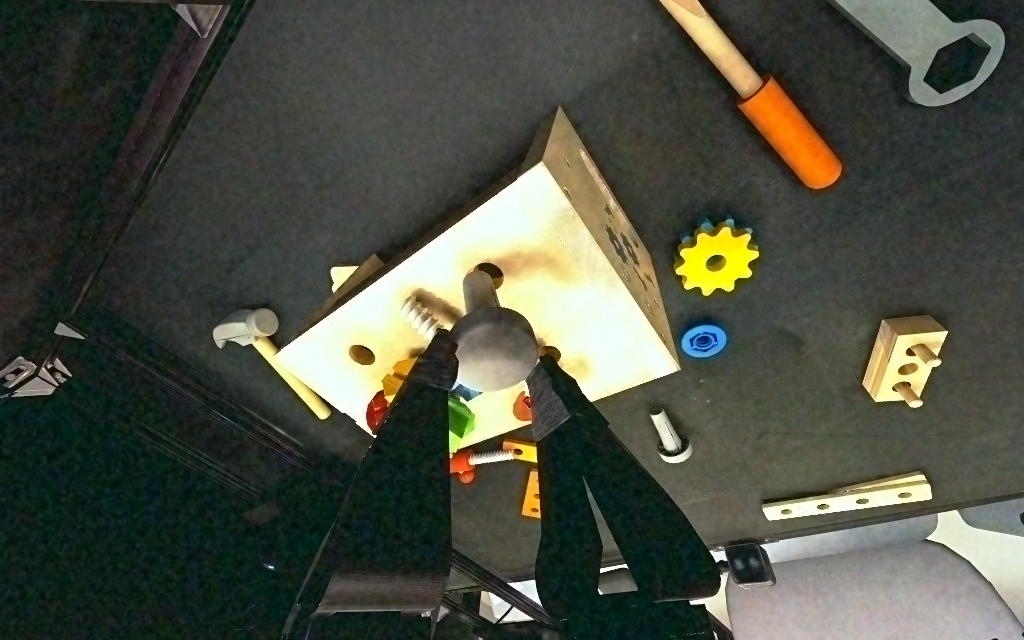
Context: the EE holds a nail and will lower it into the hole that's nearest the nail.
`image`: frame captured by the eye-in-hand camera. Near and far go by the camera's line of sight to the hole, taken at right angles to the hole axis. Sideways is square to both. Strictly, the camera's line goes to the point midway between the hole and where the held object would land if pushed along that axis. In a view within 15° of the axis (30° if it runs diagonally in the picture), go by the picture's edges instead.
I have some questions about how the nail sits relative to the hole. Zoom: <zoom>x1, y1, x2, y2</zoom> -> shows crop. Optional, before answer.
<zoom>370, 230, 520, 380</zoom>
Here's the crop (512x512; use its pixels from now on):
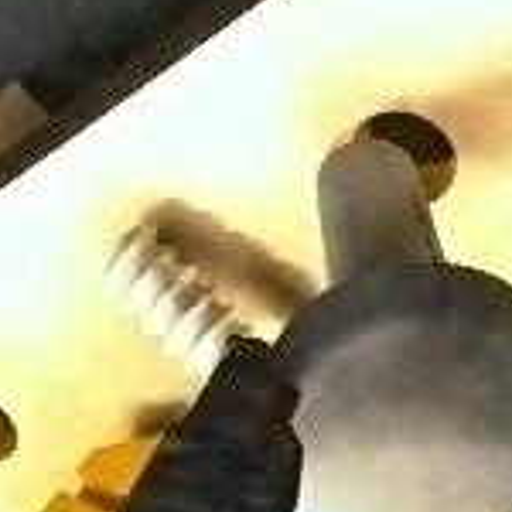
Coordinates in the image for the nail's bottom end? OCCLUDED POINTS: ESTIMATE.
[366, 183]
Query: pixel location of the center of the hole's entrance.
[401, 160]
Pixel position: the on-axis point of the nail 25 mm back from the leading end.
[389, 285]
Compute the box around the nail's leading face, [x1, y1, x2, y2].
[314, 136, 418, 227]
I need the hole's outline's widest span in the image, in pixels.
112
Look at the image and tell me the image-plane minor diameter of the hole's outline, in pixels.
93
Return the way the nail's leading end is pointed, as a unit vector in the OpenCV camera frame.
[-0.18, -0.56, 0.81]
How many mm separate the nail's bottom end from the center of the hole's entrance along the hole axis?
6.1 mm
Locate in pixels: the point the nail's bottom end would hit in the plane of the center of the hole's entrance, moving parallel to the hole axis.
[376, 160]
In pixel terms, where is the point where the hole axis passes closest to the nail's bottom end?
[392, 183]
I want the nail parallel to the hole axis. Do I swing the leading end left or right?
Right
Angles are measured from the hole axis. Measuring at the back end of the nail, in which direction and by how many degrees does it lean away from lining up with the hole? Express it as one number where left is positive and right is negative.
-17°
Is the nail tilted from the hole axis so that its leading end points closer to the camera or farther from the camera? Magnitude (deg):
9 degrees farther
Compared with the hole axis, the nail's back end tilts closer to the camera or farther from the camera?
Closer
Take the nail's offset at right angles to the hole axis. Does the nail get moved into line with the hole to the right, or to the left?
right
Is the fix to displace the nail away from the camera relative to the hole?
No
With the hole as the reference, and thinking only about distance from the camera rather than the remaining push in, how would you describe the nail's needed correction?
Closer to the camera
